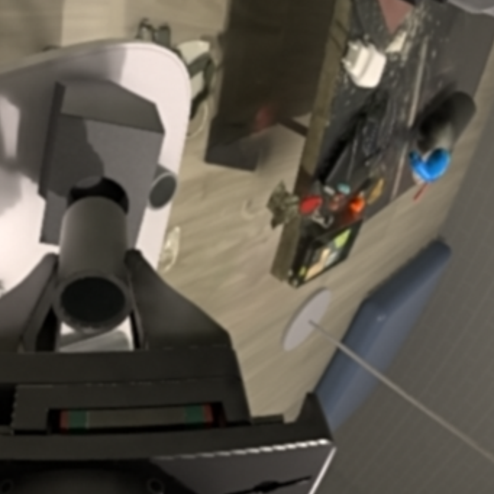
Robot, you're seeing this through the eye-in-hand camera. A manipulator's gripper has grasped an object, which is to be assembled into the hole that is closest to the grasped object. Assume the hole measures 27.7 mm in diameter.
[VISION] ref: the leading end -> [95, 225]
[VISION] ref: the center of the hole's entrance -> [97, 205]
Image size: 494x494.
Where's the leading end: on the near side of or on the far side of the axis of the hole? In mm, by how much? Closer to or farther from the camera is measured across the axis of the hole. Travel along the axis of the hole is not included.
2.4 mm to the near side
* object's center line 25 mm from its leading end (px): [94, 260]
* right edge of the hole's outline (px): [129, 205]
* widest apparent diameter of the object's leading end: 65 px
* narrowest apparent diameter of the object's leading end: 56 px
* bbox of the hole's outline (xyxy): [65, 176, 129, 232]
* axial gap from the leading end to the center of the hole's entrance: 22.1 mm
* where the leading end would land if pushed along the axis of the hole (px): [95, 200]
